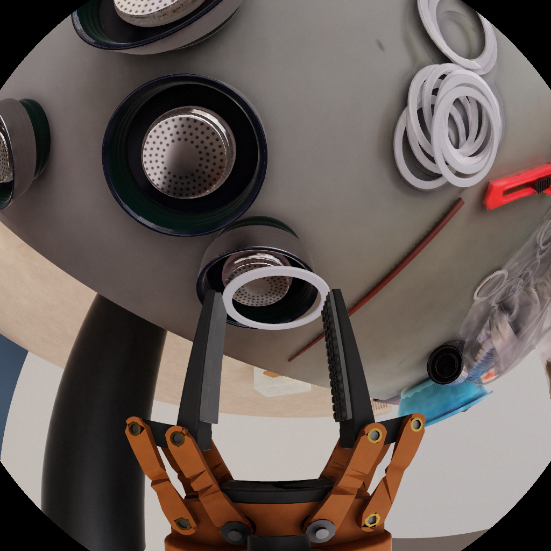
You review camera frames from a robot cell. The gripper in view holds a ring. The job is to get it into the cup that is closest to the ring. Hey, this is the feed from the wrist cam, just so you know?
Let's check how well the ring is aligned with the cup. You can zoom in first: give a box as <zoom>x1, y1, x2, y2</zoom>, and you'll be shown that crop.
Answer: <zoom>140, 160, 400, 420</zoom>
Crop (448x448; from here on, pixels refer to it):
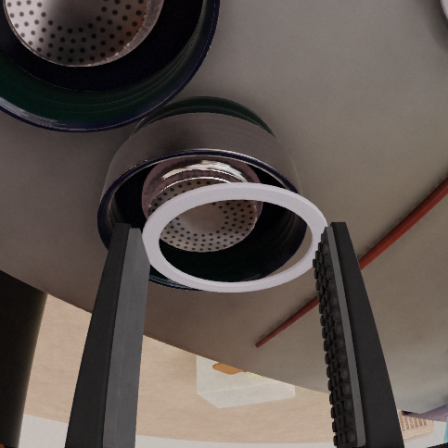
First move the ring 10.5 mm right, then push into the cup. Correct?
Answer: Not yet. That move goes the wrong way. Tilt the ring's tail end 5° to the near side, pivoting on its leading end. Shift the ring 10.5 mm left. Then guide it straight in.
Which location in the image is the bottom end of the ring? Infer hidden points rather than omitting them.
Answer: (235, 245)
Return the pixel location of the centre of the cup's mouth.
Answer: (202, 235)
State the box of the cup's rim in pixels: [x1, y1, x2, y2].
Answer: [102, 156, 302, 288]
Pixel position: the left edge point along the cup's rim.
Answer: (104, 237)
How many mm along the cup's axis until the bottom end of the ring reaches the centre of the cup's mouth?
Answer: 4.2 mm
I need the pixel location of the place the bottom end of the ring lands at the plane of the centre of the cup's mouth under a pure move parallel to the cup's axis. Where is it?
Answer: (234, 234)
